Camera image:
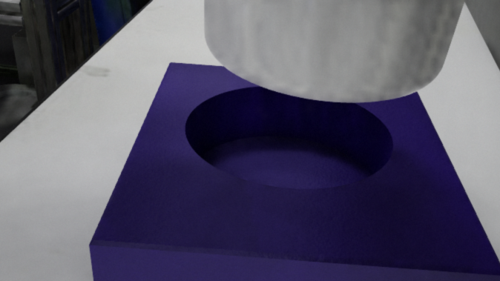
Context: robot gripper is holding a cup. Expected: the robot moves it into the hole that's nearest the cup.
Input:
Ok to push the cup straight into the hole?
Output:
No. Move the cup 6.6 mm to the left and 11.7 mm away from the viewer. Then push it straight in.
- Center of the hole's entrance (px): [289, 129]
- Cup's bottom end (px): [320, 56]
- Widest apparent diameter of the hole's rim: 209 px
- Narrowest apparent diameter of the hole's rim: 100 px
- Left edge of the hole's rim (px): [187, 117]
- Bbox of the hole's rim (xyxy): [185, 86, 393, 188]
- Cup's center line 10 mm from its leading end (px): [326, 20]
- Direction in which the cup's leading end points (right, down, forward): [-0.09, 0.84, 0.54]
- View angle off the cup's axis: 69 deg
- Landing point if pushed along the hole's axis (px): [307, 150]
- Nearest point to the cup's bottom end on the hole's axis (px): [298, 39]
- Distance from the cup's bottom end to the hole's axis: 13.4 mm
